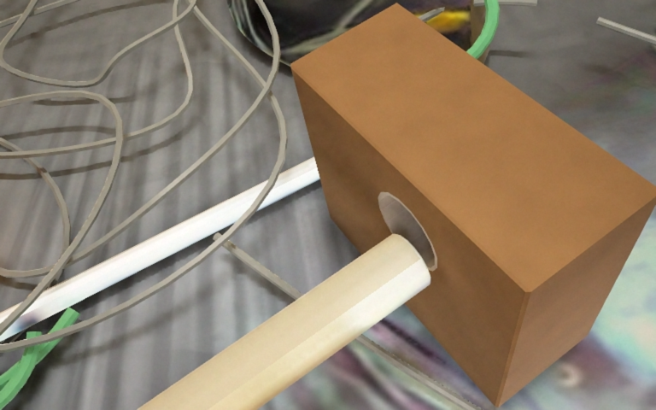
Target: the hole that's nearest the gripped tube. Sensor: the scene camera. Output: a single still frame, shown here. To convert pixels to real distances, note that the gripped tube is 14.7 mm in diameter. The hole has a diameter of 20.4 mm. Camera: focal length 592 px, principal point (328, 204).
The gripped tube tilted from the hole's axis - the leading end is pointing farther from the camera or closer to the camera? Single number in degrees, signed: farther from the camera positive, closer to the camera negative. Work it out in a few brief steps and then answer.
If it were straight, the gripped tube would be seen about 73° from end-on
It's seen about 73° from end-on
Its back end leans 73 - 73 = 0°
Answer: 0
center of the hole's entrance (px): (406, 231)
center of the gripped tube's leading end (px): (412, 258)
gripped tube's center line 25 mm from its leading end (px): (327, 318)
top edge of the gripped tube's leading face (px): (394, 232)
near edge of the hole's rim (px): (417, 222)
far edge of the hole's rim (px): (397, 239)
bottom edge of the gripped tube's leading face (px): (430, 284)
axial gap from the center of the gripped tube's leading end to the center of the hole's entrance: 2.3 mm
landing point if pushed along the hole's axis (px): (419, 253)
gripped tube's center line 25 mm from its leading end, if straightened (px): (326, 318)
